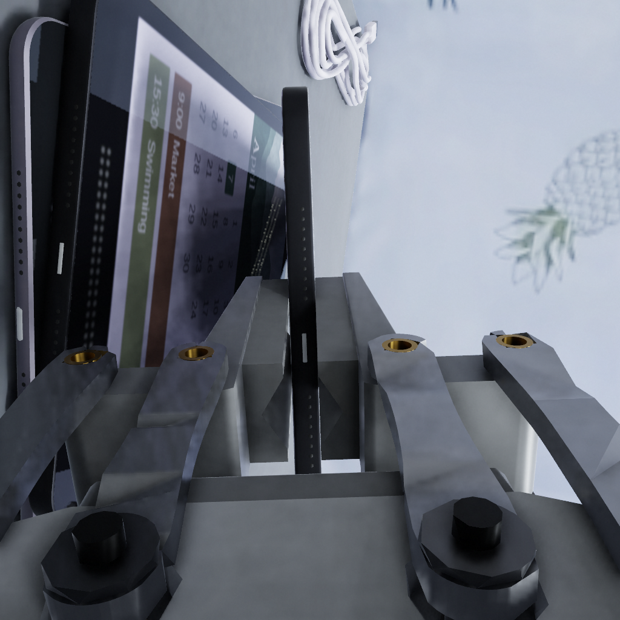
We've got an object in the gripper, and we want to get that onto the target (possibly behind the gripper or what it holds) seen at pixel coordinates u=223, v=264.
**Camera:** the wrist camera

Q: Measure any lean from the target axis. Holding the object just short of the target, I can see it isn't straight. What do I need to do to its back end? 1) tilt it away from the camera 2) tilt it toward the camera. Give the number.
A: 2

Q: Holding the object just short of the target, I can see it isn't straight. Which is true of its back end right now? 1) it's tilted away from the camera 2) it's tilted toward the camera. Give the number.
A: 1

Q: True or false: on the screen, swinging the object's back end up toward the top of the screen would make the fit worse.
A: True

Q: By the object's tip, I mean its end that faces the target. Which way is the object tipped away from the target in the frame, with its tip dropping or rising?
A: dropping

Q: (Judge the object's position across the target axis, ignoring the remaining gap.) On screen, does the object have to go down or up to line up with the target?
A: Up

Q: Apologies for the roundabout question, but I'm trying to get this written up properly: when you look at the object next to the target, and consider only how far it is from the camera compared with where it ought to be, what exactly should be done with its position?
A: Move it closer to the camera
